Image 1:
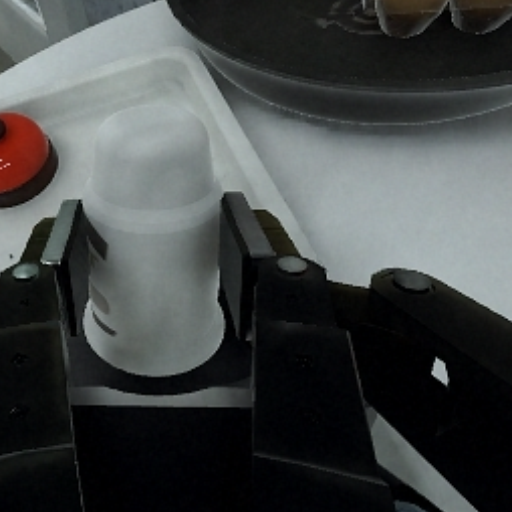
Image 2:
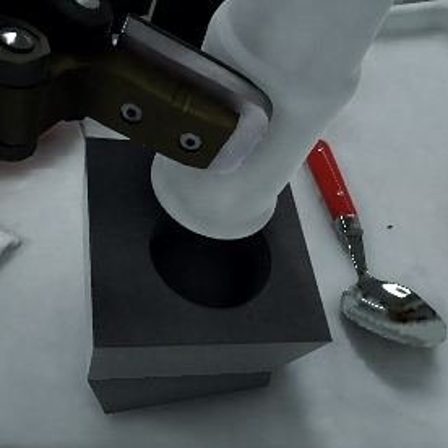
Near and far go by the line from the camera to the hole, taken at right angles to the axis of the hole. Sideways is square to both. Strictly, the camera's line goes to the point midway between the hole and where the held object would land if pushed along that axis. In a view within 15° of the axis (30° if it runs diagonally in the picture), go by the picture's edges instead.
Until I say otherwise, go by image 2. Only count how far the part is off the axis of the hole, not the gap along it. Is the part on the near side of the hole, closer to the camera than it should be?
No
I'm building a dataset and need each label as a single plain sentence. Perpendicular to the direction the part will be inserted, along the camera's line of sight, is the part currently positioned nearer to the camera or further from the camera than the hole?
It is positioned further from the camera.
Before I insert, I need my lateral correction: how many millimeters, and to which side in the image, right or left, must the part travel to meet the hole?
10.7 mm, right
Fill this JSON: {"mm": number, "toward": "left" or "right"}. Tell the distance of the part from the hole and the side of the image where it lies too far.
{"mm": 10.7, "toward": "left"}
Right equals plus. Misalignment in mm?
-10.7 mm
